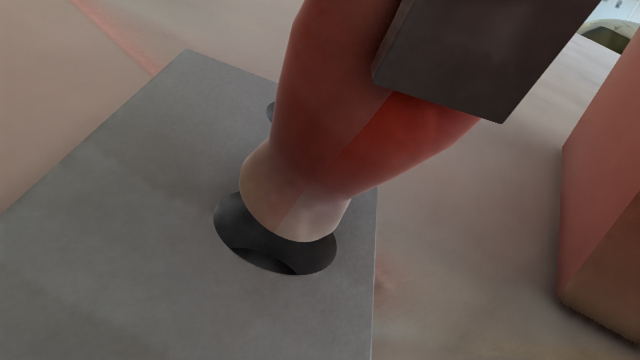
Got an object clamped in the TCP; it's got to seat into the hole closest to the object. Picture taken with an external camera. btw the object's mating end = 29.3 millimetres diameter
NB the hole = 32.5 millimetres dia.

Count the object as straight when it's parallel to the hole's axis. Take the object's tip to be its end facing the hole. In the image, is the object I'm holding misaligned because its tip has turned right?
No

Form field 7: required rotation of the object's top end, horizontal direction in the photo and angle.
Left, 12°

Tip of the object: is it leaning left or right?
Left.

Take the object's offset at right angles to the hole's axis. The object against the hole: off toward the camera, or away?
away

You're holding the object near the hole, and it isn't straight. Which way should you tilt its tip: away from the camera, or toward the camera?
toward
